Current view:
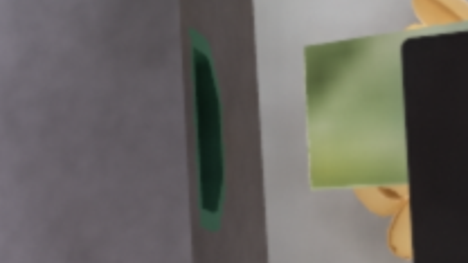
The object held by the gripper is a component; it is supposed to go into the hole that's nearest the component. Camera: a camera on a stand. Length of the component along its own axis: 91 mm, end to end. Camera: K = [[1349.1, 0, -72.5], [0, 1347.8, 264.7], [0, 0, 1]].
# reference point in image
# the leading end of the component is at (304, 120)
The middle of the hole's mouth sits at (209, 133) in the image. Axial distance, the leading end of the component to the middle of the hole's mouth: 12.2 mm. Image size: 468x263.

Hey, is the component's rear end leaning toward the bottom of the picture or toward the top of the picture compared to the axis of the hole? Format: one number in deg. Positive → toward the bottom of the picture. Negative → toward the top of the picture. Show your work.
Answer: Leading end at (304, 120)
10 mm back along its center line: (390, 112)
If it were straight, that would be at (388, 108)
The difference has a component of 5.0 px toward the bottom of the picture
At about 8.34 px/mm, that's 5.0 / 8.34 = 0.6 mm
Its rear end leans asin(0.6 / 10) = 3° that way, so its leading end points toward the top of the picture
Answer: 3
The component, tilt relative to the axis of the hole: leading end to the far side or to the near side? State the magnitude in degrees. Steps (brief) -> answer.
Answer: If it were straight, the component would be seen about 75° from end-on
It's seen about 86° from end-on
Its rear end leans 86 - 75 = 11° to the far side, so its leading end points to the near side
Answer: Near side, 11 degrees
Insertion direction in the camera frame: [-0.85, 0.09, 0.52]
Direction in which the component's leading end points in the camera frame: [-0.94, 0.06, 0.35]
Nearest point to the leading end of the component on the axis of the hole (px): (304, 119)
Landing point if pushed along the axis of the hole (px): (209, 134)
